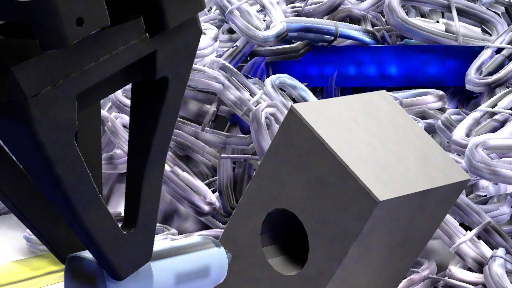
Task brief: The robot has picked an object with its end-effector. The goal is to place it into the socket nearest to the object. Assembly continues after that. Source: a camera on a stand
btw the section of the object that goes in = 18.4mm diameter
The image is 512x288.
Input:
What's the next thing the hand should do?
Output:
It's lined up and straight, so slide it straight in.
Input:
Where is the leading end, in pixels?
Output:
(229, 256)
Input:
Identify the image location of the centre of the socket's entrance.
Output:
(284, 241)
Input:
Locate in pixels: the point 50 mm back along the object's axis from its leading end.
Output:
(112, 285)
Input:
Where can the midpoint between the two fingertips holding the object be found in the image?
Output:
(108, 264)
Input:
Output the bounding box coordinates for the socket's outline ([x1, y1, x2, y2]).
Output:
[260, 208, 308, 275]
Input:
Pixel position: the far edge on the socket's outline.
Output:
(261, 247)
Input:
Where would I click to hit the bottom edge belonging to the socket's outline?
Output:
(293, 275)
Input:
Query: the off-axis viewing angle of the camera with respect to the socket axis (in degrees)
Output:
46°
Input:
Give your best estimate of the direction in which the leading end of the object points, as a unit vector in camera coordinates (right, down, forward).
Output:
[0.71, -0.12, 0.70]
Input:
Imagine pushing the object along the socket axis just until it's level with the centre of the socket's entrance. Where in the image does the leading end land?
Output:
(283, 241)
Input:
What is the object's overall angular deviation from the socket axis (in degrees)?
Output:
1°
